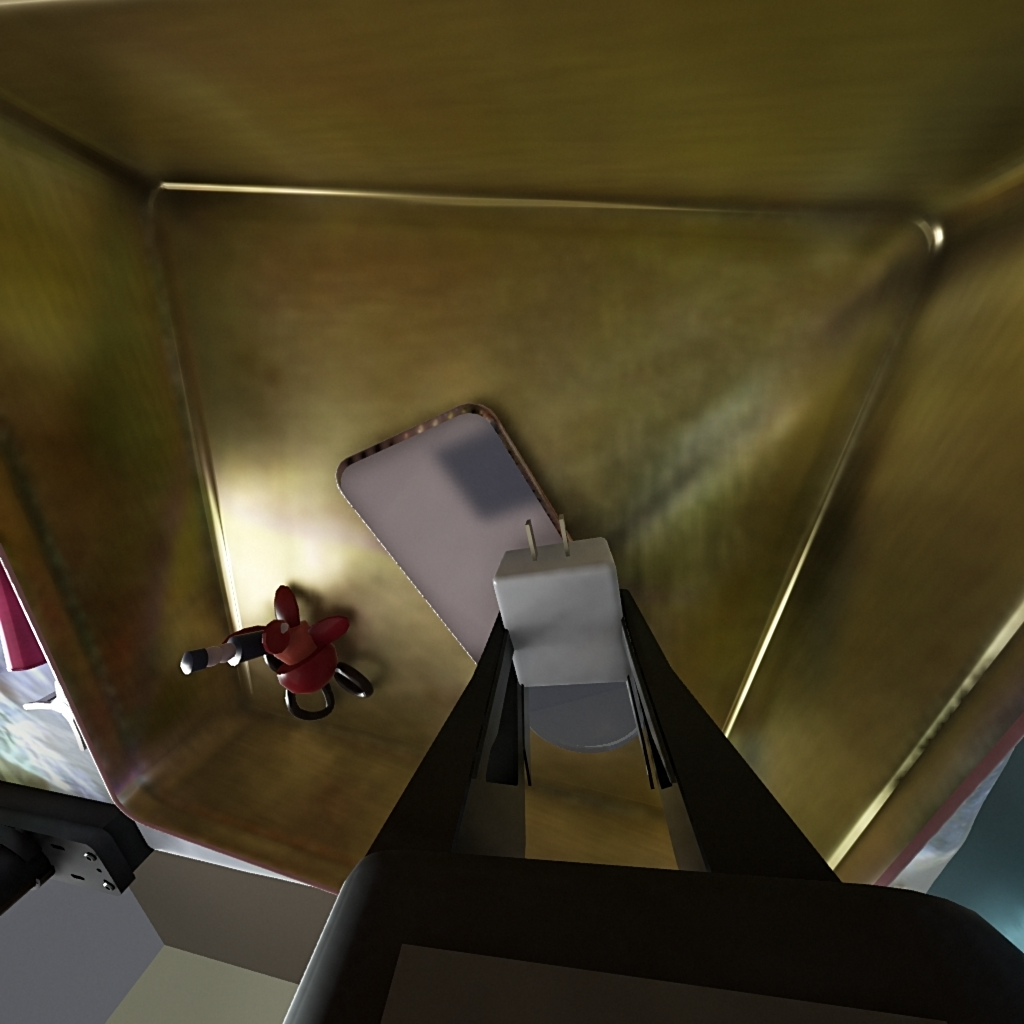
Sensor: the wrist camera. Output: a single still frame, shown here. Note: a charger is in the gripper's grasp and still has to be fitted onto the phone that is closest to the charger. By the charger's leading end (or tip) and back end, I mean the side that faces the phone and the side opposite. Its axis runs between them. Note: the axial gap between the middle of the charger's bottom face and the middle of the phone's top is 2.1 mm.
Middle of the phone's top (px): (490, 577)
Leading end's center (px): (562, 594)
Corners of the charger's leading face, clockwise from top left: (503, 549), (605, 535), (620, 637), (526, 644)
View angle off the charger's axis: 31°
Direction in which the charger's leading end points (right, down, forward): [0.15, -0.29, 0.95]
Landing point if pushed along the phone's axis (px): (562, 591)
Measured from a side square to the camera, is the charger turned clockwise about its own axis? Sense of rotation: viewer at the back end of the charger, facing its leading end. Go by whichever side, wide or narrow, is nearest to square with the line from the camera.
No
